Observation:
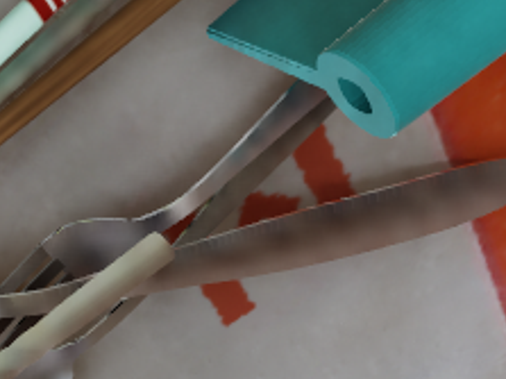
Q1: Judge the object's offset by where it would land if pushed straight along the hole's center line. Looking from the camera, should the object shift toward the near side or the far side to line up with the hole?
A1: Far side
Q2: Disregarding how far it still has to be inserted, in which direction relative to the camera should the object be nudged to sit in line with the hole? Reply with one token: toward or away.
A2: away
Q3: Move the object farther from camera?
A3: Yes
